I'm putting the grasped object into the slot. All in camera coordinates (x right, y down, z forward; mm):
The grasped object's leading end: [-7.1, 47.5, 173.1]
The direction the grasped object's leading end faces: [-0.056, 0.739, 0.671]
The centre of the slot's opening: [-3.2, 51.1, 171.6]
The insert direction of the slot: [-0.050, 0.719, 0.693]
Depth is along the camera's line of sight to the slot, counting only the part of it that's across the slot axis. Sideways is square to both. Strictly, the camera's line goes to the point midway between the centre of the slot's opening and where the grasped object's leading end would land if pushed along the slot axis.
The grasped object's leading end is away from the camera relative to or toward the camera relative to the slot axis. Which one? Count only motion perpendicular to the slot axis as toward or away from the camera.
Away

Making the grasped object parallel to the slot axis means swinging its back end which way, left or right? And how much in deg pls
Left, 0.3°

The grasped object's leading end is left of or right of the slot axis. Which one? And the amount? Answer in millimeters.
Left, 4.1 mm

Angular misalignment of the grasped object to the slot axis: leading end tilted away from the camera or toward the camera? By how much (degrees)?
Toward, 1.7°
